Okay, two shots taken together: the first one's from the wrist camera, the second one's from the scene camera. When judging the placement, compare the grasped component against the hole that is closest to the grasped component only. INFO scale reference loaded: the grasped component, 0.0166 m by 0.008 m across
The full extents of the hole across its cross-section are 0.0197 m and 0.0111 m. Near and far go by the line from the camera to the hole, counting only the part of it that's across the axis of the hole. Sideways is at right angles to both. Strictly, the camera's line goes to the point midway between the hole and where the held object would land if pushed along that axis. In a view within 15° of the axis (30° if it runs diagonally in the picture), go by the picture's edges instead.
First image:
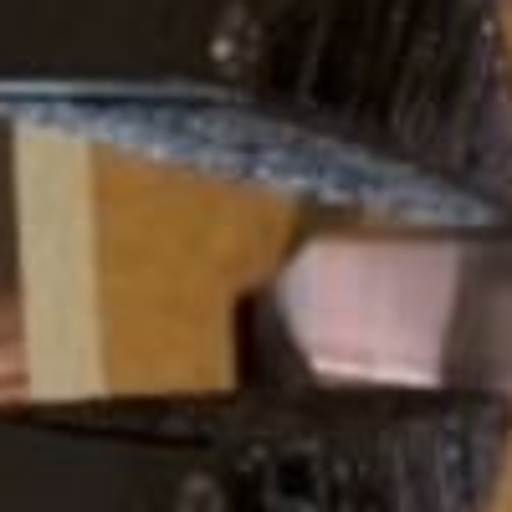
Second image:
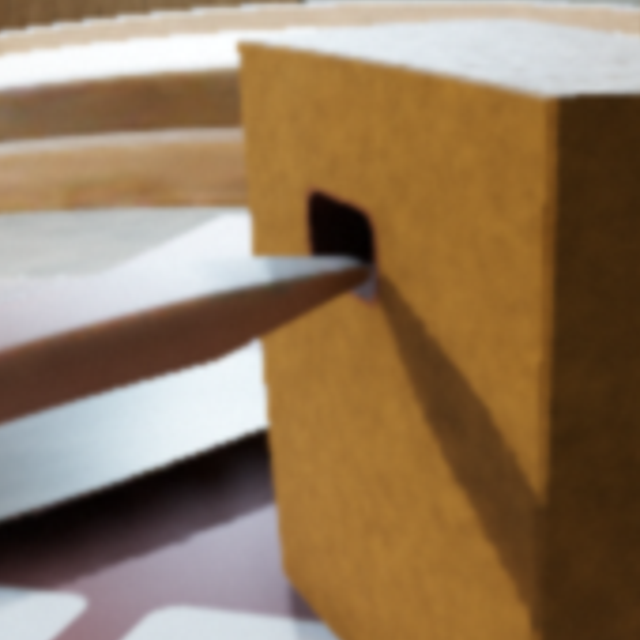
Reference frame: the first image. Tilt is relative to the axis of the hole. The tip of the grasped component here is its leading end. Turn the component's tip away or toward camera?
toward
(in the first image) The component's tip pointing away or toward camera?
away
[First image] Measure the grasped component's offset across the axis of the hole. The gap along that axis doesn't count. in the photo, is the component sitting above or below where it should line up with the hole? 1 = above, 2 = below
1
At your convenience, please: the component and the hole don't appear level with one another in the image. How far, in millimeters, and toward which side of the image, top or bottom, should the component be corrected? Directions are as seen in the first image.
Toward the bottom, 8 mm
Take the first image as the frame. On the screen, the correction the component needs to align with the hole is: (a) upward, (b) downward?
(b) downward
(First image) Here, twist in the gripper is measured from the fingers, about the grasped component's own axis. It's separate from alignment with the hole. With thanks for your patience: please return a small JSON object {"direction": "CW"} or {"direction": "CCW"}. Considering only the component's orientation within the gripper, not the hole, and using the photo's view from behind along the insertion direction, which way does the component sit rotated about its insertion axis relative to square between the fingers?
{"direction": "CCW"}
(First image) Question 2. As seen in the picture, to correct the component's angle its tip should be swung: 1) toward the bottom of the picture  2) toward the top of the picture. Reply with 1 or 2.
2
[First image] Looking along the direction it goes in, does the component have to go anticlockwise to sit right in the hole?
Yes
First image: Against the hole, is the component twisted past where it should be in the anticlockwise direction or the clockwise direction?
clockwise
